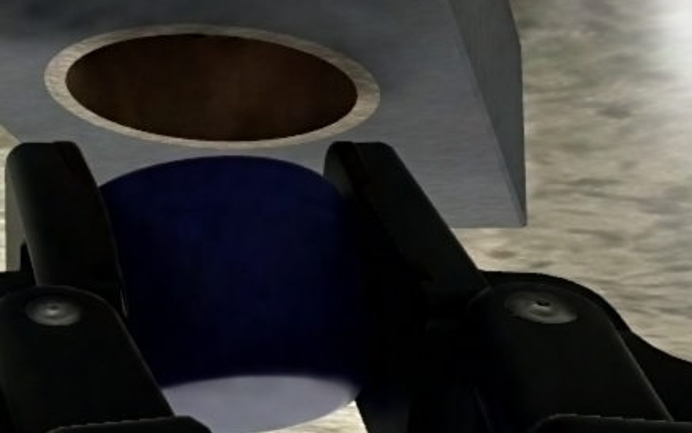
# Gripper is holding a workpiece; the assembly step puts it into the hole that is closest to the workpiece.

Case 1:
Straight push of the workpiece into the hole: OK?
No. Tilt the workpiece's tail end 9.0 deg left and 3.9 deg farther from the camera, pivoting on its leading end. Then slide it straight in.
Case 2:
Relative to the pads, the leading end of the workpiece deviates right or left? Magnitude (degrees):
Left, 0.6 deg
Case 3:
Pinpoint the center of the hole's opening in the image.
x=208, y=92
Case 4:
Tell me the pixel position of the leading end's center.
x=202, y=204
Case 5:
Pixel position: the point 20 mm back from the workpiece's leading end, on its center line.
x=222, y=383
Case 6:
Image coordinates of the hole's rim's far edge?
x=205, y=141
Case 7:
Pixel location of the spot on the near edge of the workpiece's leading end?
x=203, y=150
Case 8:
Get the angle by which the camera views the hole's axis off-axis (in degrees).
68.3 deg
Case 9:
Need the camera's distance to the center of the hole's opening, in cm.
17.1 cm
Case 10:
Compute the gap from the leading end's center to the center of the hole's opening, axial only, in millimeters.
13.2 mm
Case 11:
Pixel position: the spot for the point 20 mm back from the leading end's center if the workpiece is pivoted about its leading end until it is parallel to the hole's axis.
x=191, y=385
